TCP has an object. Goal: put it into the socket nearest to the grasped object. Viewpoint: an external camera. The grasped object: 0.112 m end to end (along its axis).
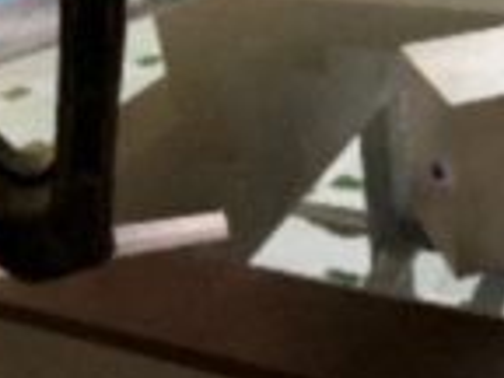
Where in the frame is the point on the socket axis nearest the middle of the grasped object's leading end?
(226, 225)
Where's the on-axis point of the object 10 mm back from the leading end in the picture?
(164, 234)
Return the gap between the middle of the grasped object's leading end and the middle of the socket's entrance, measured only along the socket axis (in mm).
37
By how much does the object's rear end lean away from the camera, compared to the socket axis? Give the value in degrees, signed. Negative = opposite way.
-3
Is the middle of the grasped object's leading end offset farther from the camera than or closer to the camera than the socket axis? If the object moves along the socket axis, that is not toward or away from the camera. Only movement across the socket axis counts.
farther
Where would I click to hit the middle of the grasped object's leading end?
(225, 224)
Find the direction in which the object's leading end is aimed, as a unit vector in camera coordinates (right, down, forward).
[0.95, -0.14, 0.28]
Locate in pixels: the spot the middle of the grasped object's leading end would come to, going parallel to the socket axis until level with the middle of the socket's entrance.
(434, 177)
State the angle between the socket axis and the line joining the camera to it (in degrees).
73
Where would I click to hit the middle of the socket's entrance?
(439, 176)
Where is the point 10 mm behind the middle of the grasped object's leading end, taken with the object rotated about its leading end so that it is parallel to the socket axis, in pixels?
(165, 238)
